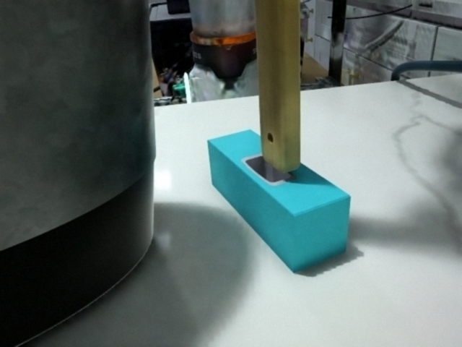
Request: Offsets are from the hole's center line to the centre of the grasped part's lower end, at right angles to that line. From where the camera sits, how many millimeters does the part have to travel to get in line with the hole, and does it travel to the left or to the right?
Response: 5.8 mm, to the left
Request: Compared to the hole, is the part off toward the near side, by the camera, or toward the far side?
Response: Toward the near side, 1.9 mm.
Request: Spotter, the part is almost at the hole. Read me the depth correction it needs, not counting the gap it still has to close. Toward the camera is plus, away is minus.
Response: -1.9 mm
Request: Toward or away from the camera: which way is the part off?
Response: Toward the camera
